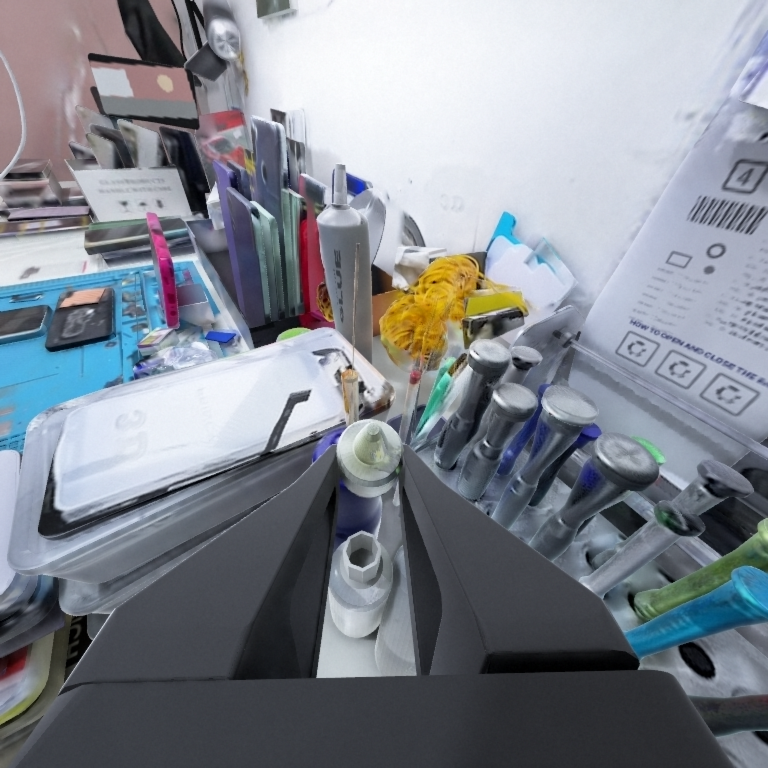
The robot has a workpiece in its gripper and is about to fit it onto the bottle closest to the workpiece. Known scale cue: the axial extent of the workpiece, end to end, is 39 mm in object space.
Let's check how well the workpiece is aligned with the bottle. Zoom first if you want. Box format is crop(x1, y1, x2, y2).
crop(260, 370, 540, 650)
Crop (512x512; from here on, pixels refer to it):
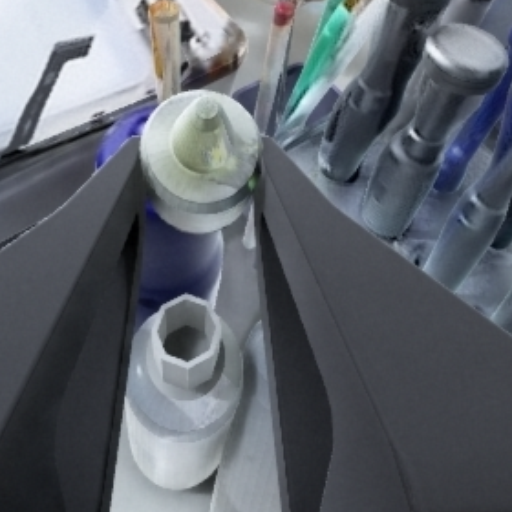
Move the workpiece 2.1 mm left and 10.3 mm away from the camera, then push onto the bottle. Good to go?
No. That move goes the wrong way. Tilt the workpiece's upper end 16.4° away from the camera, pivoting on its lower end. Shift the workpiece 2.1 mm left and 10.3 mm towards the camera. Then slide it straight on.
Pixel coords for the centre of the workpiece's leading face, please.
[198, 178]
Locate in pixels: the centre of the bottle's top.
[186, 329]
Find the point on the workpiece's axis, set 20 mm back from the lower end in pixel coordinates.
[199, 146]
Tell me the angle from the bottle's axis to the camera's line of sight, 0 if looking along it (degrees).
19.4
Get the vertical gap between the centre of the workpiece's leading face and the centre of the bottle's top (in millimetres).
54.5
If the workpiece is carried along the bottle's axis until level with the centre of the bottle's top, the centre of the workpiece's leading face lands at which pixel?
[194, 289]
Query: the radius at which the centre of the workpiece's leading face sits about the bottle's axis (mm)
10.5
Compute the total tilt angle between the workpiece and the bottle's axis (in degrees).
16.4
